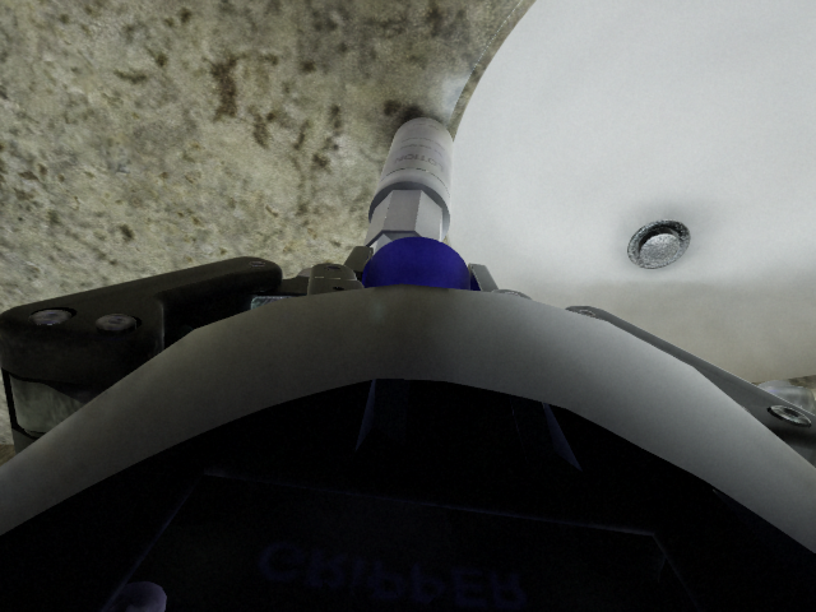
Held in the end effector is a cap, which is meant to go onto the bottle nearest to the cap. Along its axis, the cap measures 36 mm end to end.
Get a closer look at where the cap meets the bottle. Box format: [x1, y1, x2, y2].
[310, 130, 550, 370]
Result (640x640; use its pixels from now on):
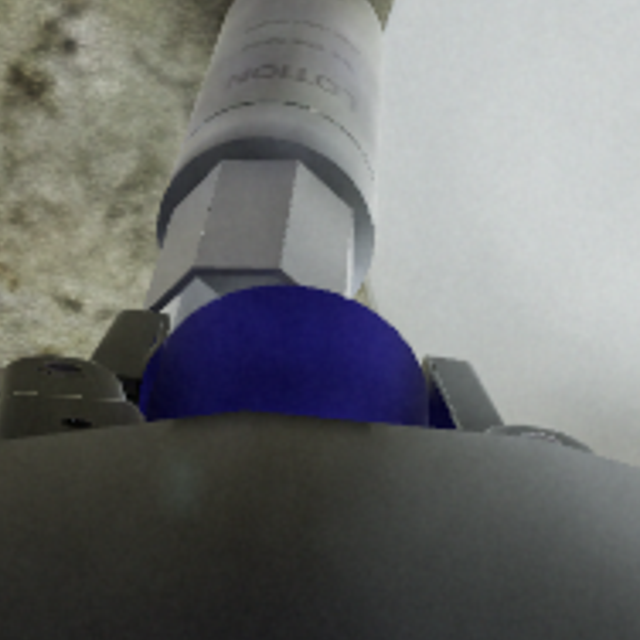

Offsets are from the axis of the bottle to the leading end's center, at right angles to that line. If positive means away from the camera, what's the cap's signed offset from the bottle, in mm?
-3.7 mm

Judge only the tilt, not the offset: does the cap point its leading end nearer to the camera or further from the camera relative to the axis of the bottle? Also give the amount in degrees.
Further, 0.6°
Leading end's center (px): (287, 406)
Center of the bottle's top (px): (241, 356)
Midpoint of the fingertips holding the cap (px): (284, 405)
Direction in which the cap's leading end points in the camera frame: [0.08, -0.63, 0.77]
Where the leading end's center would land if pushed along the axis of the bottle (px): (295, 343)
